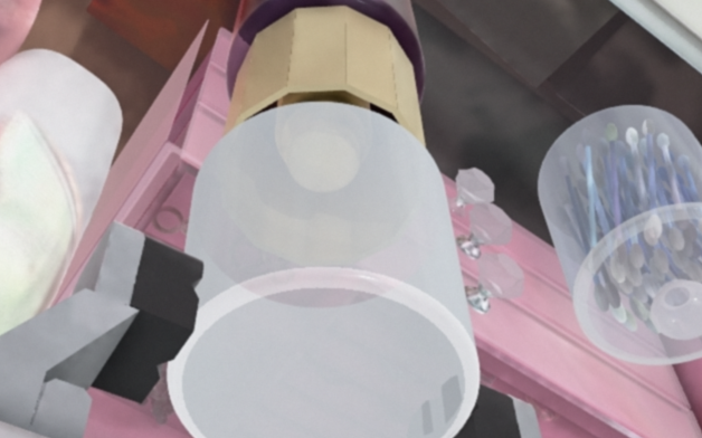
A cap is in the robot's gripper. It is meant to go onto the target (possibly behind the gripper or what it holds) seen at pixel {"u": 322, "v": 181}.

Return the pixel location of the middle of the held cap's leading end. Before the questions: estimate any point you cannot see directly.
(319, 213)
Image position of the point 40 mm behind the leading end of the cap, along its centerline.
(319, 364)
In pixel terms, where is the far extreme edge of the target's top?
(319, 268)
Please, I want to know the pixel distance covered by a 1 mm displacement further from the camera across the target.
4.3
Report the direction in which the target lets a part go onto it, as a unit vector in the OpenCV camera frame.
[0.03, -0.58, 0.82]
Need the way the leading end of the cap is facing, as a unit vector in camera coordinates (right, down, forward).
[0.01, -0.64, 0.77]
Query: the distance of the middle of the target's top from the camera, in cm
18.3 cm
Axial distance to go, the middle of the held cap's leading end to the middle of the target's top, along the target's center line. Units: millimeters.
12 mm
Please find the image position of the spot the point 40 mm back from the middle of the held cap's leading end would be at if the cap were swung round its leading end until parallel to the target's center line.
(313, 348)
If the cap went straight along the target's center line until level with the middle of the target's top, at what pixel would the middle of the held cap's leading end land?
(320, 182)
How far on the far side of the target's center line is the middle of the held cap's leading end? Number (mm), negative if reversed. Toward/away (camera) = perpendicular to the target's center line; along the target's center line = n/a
0
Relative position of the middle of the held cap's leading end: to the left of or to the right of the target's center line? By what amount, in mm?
0 mm
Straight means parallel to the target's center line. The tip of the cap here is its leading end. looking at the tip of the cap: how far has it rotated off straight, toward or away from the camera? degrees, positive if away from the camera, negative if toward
-5°
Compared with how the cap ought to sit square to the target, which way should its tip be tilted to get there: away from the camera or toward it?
Away from the camera
